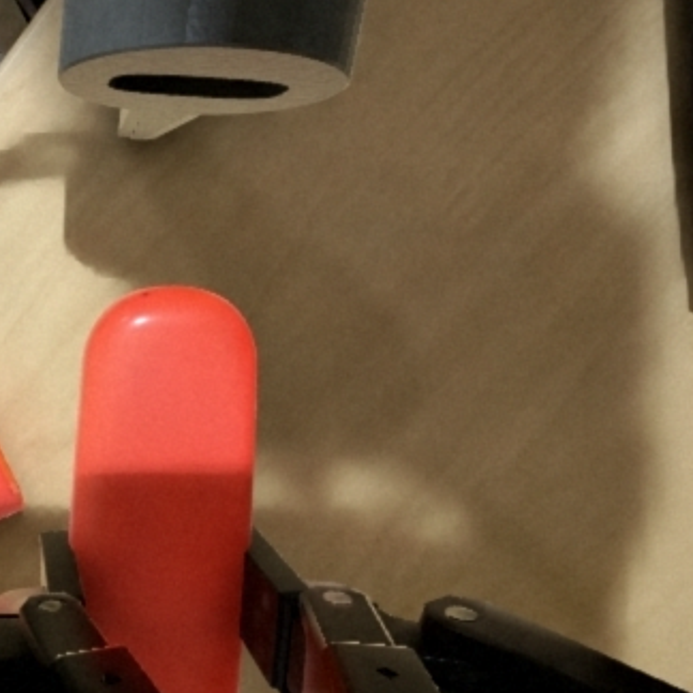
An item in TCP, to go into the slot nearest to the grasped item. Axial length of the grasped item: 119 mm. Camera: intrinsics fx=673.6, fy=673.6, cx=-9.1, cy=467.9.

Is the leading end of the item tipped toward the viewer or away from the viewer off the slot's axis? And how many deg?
Away, 0.4 degrees
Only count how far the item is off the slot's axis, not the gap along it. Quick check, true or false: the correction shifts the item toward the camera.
False
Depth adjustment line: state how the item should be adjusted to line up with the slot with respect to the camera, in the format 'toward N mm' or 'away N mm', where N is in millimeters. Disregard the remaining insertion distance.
away 12.4 mm
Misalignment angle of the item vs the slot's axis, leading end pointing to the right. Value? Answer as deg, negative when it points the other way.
-4.7
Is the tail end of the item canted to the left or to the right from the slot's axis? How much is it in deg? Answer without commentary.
Right, 4.7 degrees
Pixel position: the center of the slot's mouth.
(196, 87)
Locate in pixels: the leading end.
(171, 286)
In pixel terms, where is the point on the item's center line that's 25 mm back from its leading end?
(164, 405)
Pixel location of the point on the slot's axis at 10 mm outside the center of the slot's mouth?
(188, 140)
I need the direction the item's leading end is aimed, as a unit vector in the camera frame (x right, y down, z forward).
[-0.01, -0.96, -0.29]
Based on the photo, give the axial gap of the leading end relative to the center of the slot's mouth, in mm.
39.2 mm
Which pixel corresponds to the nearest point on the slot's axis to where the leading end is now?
(168, 284)
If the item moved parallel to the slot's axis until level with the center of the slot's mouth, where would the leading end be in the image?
(201, 71)
